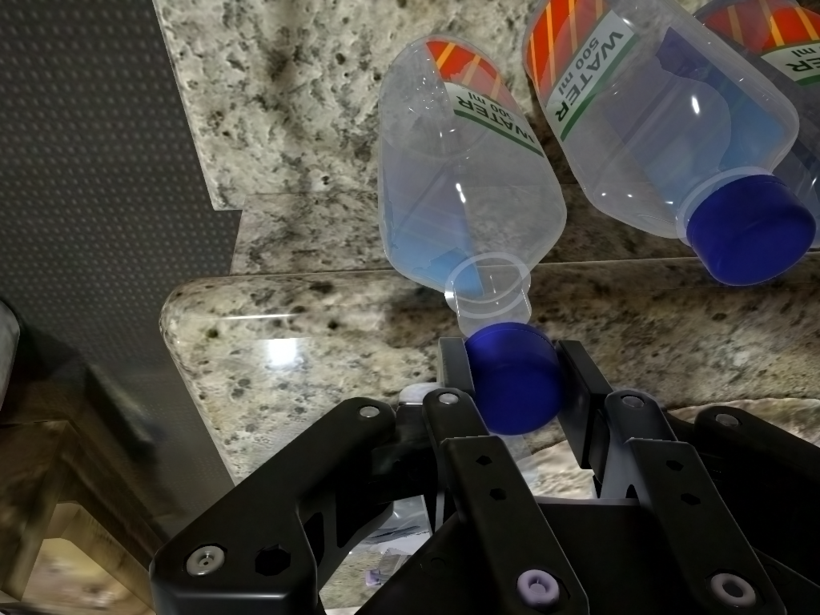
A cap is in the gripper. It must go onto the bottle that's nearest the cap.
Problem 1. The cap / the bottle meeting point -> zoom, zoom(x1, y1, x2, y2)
zoom(400, 230, 620, 450)
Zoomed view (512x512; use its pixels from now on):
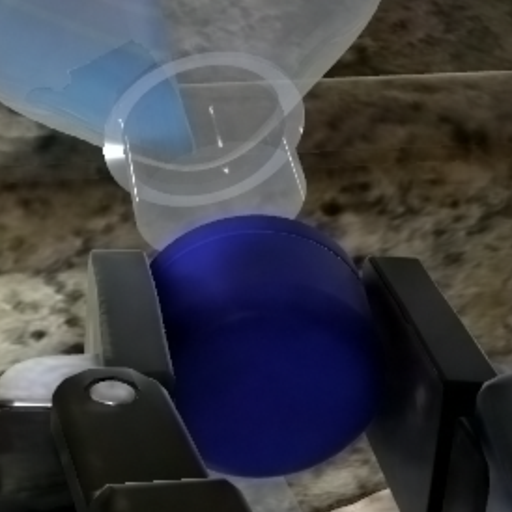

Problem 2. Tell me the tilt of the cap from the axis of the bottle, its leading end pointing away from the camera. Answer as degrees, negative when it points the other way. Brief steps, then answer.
If it were straight, the cap would be seen about 55° from end-on
It's seen about 37° from end-on
Its rear end leans 55 - 37 = 18° toward the camera, so its leading end points away from the camera
So: +18

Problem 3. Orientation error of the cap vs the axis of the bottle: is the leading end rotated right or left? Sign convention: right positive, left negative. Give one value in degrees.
+1
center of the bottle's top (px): (220, 203)
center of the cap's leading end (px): (246, 309)
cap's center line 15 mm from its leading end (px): (262, 380)
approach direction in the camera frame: [-0.09, -0.73, 0.68]
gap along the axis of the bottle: 19.3 mm
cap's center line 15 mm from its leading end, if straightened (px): (270, 403)
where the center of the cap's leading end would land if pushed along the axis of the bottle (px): (219, 203)
